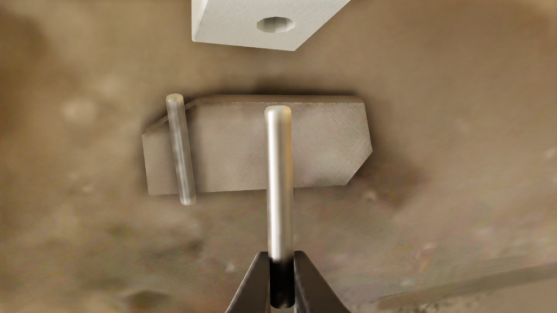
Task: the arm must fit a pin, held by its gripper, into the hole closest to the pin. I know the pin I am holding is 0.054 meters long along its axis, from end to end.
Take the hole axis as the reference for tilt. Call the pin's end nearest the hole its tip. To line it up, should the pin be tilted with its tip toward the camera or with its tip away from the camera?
Tilt it 8° with its tip away from the camera.
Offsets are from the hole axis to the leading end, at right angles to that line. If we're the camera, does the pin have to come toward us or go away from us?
away from us
